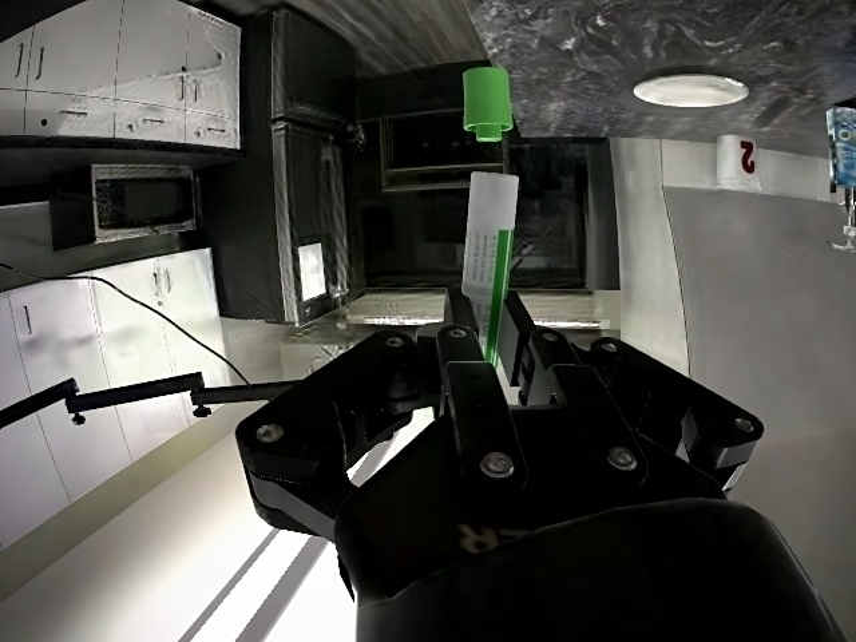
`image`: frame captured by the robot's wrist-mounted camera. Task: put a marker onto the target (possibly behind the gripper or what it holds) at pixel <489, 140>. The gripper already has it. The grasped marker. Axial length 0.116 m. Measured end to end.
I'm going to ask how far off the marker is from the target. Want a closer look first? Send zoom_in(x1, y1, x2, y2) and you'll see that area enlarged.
zoom_in(420, 110, 590, 280)
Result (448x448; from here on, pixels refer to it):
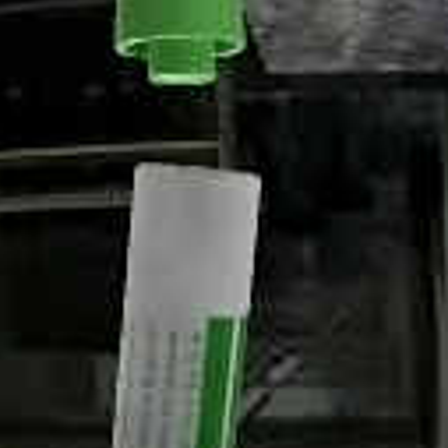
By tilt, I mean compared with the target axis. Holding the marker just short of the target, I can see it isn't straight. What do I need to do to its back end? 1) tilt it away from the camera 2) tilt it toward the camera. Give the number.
2
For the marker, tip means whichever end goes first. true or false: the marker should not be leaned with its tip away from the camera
false
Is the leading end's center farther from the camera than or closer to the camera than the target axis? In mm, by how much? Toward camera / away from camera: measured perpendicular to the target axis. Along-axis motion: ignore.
Unclear from this view: probably between 14 mm closer and 0 mm. A closer look or another angle would help.
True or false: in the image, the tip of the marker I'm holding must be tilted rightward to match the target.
False
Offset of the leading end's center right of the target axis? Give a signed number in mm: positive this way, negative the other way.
2
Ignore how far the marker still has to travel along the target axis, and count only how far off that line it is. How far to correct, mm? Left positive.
2 mm
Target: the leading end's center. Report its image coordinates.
(198, 168)
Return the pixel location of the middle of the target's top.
(182, 80)
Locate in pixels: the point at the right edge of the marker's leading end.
(260, 174)
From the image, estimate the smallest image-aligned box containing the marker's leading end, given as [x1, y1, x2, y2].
[135, 163, 260, 175]
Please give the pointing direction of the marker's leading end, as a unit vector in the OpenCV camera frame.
[0.06, -0.93, -0.36]
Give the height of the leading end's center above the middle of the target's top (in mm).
14 mm
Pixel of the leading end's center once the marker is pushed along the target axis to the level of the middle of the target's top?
(193, 69)
